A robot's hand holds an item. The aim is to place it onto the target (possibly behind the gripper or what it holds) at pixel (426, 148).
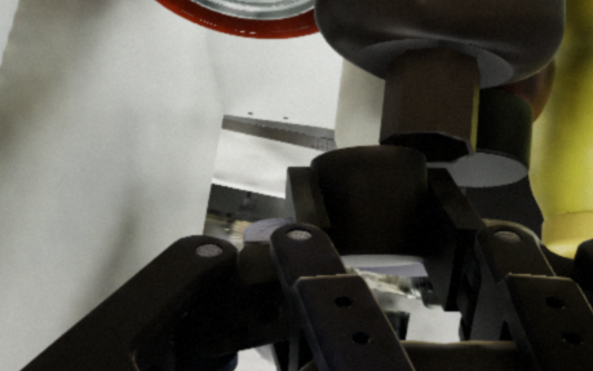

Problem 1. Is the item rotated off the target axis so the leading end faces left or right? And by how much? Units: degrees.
left, 7.3 degrees
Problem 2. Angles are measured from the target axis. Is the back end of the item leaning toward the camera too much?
No
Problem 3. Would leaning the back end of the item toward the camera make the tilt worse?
No
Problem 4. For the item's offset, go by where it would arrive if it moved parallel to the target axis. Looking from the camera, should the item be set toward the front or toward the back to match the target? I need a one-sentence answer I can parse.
It should be set toward the back.
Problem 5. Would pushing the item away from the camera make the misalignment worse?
No
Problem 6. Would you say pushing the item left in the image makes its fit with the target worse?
Yes
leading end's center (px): [367, 161]
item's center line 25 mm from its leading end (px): [369, 255]
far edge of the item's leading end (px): [367, 175]
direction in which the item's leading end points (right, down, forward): [0.01, -0.98, 0.20]
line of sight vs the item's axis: 74.7 degrees
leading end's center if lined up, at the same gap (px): [424, 169]
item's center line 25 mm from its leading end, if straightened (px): [356, 253]
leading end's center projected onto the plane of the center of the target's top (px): [369, 140]
